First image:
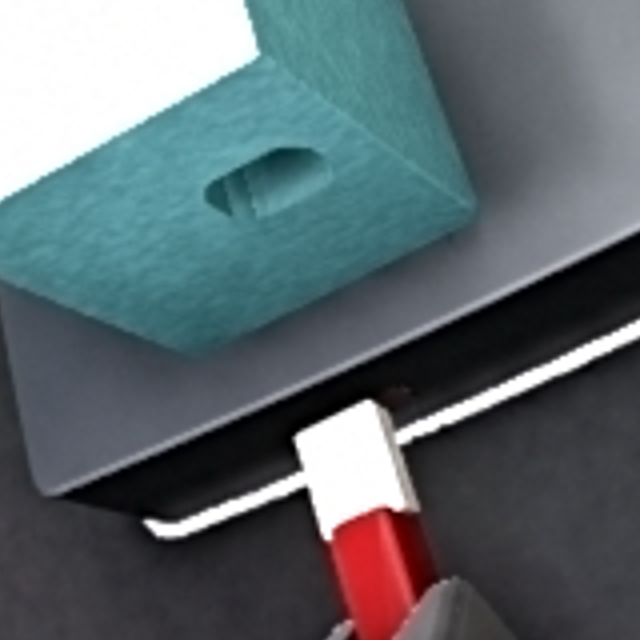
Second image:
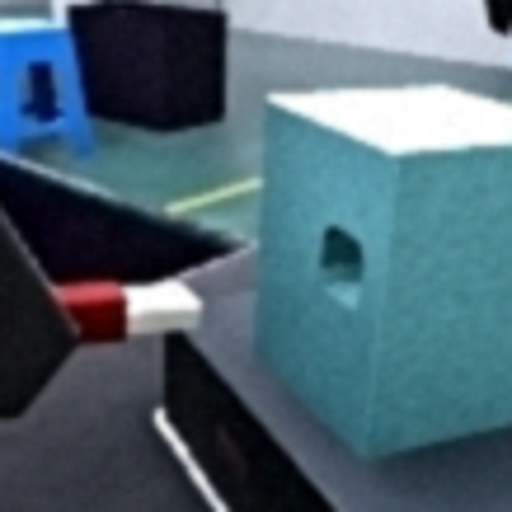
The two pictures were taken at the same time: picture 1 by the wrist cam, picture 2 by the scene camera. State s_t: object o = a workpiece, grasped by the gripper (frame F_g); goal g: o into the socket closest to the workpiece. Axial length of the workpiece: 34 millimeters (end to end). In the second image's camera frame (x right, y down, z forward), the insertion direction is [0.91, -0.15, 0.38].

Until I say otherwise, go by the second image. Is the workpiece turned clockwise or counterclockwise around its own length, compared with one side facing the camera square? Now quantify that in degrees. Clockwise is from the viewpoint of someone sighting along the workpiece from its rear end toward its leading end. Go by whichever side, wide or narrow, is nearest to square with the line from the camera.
Can't tell exactly from this view: probably between 36° clockwise and 3° counterclockwise. A closer look or another angle would help.
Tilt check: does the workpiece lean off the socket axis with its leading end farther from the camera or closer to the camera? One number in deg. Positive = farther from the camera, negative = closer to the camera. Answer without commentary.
3
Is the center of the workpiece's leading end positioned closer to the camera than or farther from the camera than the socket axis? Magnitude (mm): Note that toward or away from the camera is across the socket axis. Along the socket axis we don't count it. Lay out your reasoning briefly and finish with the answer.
The second image: leading end at (189, 306), socket at (341, 266)
The first image: leading end at (341, 422), socket at (270, 184)
Let g be the gap along the axis, d the offset away from the second image's camera, and s the offset downward in the second image
s ≈ 2.6 mm
In the second image it looks 21.8 mm out along the axis: 0.86 g + 0.5 d - 0.01 s = 21.8
In the first image it looks -0.1 mm across the axis (right is positive): -0.66 d + 0.75 s = -0.1
Solving: g = 23.6 mm, d = 3.1 mm
Answer: Farther, 3.1 mm
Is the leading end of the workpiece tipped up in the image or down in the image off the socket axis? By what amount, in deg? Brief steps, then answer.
Leading end at (189, 306)
10 mm back along its center line: (122, 311)
If it were straight, that would be at (121, 316)
The difference has a component of 4.5 px up in the image
At about 7.32 px/mm, that's 4.5 / 7.32 = 0.6 mm
Its rear end leans asin(0.6 / 10) = 3° that way, so its leading end points down in the image
Answer: Down, 3°
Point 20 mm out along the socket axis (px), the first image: (327, 373)
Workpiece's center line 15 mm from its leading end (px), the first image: (388, 573)
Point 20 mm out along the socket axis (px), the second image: (217, 283)
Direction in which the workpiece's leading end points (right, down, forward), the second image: [0.90, -0.09, 0.43]
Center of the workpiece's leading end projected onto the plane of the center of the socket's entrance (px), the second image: (333, 284)
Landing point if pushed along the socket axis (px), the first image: (275, 202)
